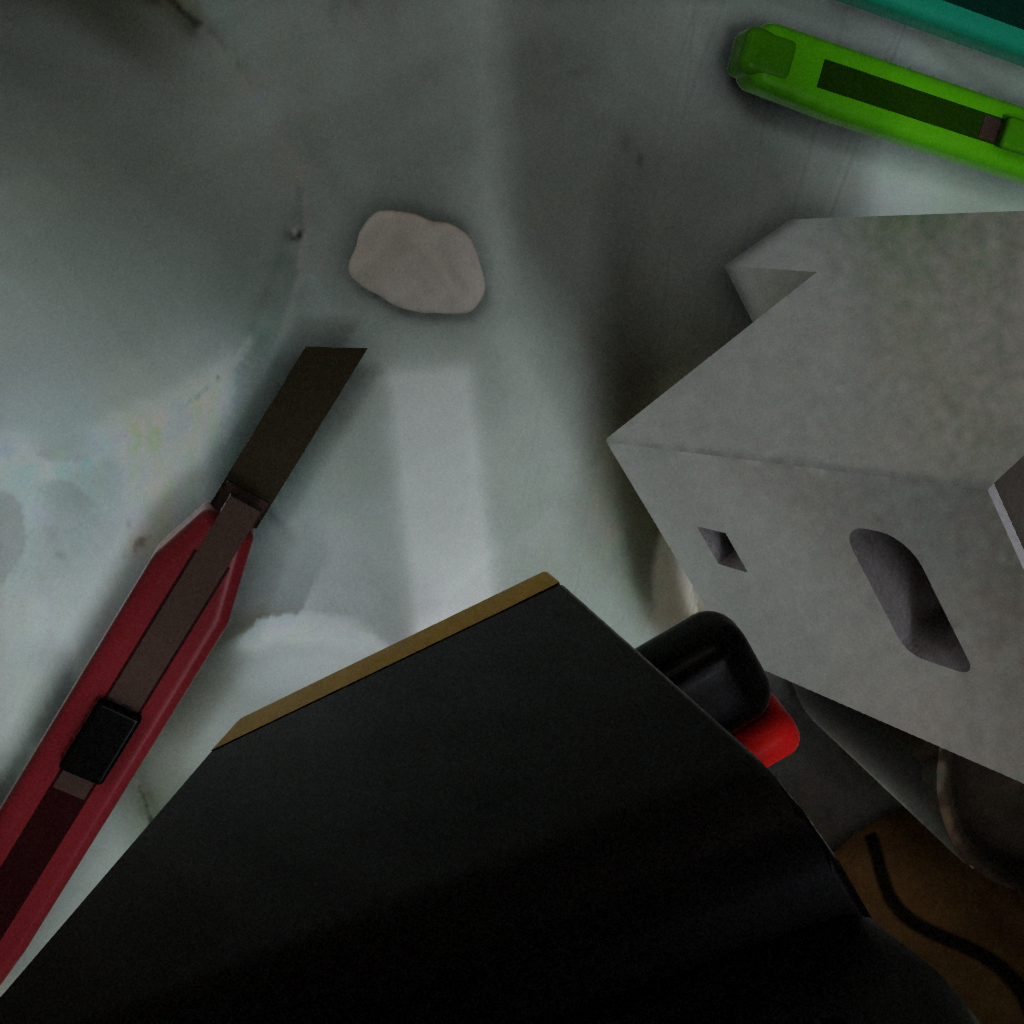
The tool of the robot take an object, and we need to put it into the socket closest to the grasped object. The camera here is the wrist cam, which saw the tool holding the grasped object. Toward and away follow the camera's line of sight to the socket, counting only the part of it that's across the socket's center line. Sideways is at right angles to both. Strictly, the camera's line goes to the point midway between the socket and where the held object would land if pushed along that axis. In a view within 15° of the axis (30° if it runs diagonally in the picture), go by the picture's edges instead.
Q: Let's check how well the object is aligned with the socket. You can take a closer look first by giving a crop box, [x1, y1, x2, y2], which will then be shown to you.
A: [574, 410, 1024, 860]
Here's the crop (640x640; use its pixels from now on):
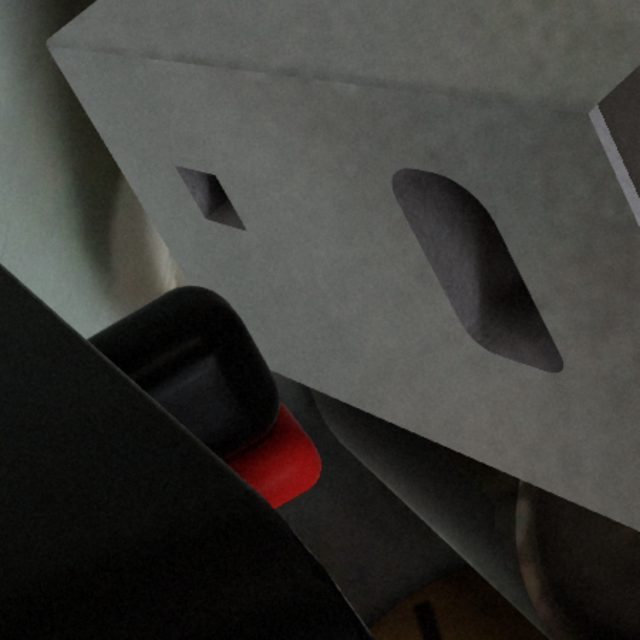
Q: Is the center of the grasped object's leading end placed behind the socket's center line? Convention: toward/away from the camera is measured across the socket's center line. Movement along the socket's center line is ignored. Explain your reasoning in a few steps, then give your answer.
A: Leading end at (269, 371), socket at (473, 269)
Gap along the axis ≈ 16.6 mm
Pushed straight in, it lands at (403, 248)
Its miss has a component of 32.7 px away from the viewer
Scale that way ≈ 5.44 px/mm
Offset = 32.7 / 5.44 = 6.0 mm
Answer: Yes
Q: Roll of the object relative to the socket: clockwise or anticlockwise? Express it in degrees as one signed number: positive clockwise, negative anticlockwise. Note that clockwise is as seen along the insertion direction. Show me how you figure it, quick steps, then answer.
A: Across its leading end, its midline runs from (222, 286) to (315, 451)
Matched to the socket, that would run from (221, 285) to (316, 453)
So it's rolled about 1° clockwise
Answer: +1
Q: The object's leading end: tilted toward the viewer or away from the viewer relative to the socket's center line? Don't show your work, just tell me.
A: Toward
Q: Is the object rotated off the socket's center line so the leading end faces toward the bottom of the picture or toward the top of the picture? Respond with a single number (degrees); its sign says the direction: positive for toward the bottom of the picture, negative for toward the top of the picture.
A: +12
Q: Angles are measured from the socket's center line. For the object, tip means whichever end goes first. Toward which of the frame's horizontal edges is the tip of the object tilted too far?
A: Toward the bottom edge
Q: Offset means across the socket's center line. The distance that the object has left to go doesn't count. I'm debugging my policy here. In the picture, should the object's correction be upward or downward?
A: Downward
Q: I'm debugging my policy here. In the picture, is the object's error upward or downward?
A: Upward
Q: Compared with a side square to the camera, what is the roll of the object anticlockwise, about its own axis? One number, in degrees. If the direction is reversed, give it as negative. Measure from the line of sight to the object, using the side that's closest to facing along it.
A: -36
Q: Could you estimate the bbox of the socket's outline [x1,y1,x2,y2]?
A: [391, 168, 563, 373]
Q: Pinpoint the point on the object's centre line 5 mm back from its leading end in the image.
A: (218, 401)
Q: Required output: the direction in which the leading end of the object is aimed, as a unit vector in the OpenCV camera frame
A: [0.85, -0.52, -0.06]
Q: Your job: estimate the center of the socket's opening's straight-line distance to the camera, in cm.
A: 12.3 cm
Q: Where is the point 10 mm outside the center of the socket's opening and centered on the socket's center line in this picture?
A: (390, 347)
